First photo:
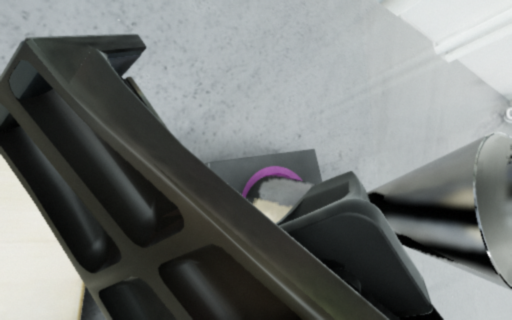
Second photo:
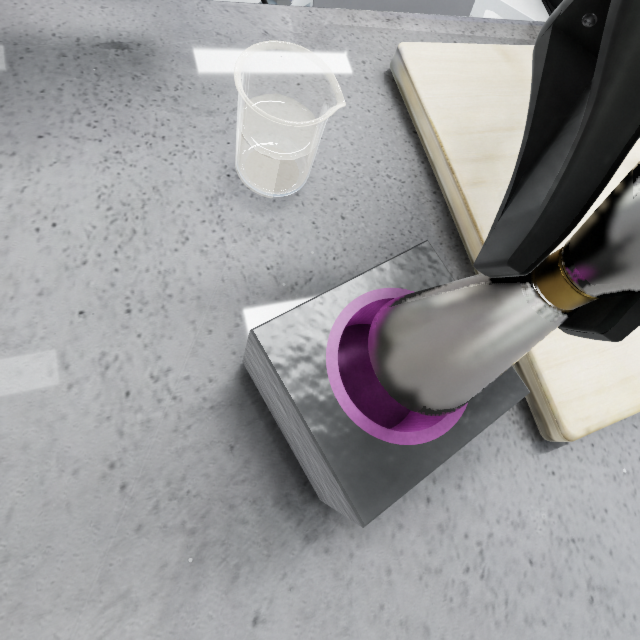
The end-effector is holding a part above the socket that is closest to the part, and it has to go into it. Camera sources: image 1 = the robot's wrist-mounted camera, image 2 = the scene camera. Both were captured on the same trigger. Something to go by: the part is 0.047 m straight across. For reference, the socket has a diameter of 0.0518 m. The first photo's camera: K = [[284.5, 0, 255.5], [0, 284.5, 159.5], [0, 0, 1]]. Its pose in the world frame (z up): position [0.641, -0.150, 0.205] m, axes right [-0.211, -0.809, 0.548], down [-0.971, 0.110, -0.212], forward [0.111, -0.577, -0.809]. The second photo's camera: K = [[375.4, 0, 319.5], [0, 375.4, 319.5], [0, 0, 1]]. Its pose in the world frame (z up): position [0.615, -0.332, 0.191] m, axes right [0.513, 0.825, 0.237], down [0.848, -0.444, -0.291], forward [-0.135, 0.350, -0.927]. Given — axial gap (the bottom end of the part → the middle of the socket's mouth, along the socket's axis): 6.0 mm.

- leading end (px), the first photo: (277, 213)
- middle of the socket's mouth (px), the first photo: (280, 213)
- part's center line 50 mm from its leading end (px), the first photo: (338, 212)
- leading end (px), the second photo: (425, 352)
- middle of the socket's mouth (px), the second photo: (402, 361)
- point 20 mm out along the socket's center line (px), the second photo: (428, 350)
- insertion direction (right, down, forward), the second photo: [-0.24, 0.29, 0.93]
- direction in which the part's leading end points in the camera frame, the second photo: [-0.29, 0.35, 0.89]
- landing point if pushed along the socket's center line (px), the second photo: (417, 355)
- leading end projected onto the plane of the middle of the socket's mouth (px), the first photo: (271, 213)
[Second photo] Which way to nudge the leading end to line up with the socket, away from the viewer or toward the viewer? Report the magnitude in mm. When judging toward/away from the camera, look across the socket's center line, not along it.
toward, 7.2 mm
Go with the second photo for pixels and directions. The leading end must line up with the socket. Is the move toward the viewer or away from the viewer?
toward
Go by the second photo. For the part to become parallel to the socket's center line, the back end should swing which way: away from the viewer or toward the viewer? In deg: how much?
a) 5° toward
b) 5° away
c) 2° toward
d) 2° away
a
